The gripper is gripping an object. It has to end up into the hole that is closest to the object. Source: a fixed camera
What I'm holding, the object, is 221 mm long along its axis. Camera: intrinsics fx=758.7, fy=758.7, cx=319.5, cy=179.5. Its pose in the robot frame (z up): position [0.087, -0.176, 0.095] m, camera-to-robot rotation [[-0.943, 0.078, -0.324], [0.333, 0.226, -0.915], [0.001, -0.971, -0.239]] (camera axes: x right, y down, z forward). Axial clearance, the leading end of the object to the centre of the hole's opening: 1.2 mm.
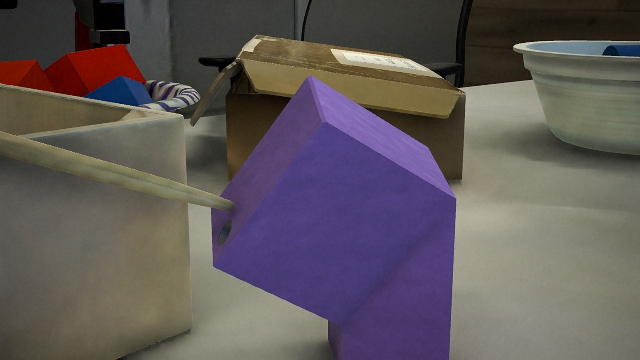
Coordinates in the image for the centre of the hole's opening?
(224, 232)
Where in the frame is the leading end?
(232, 206)
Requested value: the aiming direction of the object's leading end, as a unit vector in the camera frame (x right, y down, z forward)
[0.88, 0.27, 0.38]
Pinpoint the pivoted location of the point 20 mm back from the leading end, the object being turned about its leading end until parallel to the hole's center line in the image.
(156, 168)
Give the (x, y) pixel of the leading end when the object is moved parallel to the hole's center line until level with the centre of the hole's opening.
(236, 208)
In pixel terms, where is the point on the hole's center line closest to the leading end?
(220, 230)
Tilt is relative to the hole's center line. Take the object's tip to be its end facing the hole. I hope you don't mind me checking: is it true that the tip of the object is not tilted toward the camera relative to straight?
No
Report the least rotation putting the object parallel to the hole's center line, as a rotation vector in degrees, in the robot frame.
[0, -11, 0]
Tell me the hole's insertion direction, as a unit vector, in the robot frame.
[-0.85, 0.00, -0.52]
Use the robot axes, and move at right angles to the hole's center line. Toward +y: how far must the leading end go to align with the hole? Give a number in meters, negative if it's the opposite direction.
0.001
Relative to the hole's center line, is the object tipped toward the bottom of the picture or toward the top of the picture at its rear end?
Down
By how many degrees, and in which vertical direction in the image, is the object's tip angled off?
11° up
